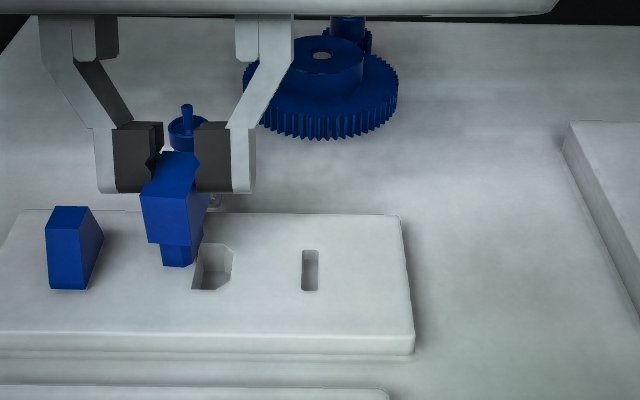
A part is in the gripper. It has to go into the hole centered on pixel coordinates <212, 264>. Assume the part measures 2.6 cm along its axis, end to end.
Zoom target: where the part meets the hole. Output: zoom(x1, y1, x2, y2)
zoom(70, 120, 260, 310)
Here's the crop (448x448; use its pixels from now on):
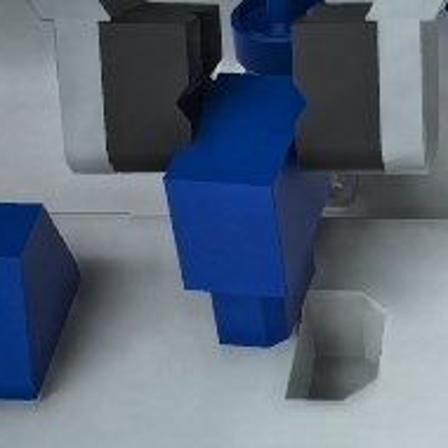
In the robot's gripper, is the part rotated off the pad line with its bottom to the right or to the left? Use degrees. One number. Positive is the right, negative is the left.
0
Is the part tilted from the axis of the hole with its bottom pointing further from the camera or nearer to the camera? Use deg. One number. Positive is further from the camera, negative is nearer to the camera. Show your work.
If it were straight, the part would be seen about 49° from end-on
It's seen about 49° from end-on
Its rear end leans 49 - 49 = 0°
Answer: 0
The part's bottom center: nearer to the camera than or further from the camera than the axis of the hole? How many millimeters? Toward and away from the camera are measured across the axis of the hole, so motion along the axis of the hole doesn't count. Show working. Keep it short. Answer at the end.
Bottom at (270, 301), hole at (336, 341)
Gap along the axis ≈ 0.4 mm
Pushed straight in, it lands at (271, 303)
Its miss has a component of 46.2 px further from the camera
Scale that way ≈ 5.57 px/mm
Offset = 46.2 / 5.57 = 8.3 mm
Answer: Further, 8.3 mm
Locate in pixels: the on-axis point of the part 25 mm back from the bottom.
(245, 135)
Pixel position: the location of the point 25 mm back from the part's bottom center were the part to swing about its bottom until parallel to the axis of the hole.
(248, 136)
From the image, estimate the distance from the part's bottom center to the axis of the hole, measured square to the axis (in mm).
11.0 mm
